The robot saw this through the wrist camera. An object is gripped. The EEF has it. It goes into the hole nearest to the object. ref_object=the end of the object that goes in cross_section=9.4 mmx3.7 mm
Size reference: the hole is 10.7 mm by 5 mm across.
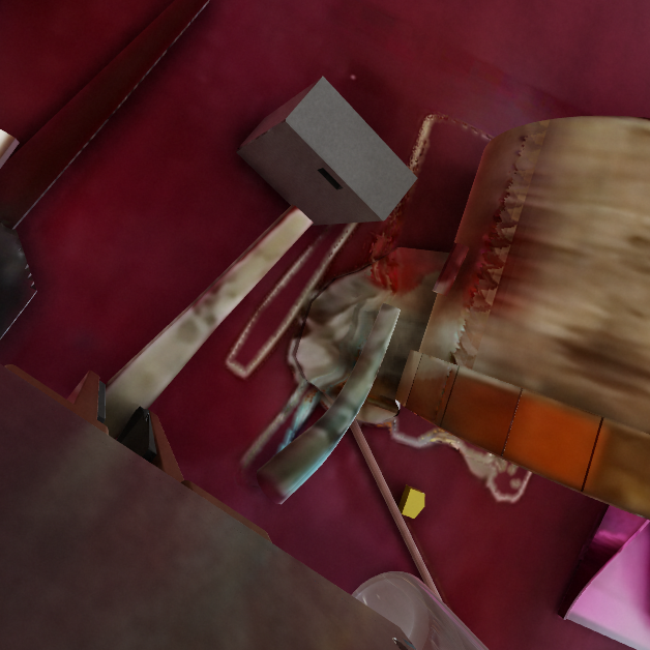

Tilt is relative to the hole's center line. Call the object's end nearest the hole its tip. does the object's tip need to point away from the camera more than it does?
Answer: yes
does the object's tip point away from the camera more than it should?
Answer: no
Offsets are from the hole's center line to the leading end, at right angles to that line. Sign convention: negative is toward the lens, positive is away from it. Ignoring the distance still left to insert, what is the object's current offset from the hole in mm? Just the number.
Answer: -7.1
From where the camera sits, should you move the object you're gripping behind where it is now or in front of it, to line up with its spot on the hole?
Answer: Behind
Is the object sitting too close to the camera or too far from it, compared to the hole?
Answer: Too close
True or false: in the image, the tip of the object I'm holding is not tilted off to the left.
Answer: True
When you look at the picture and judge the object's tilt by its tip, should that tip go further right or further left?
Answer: The tip should go further left.
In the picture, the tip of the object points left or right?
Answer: right
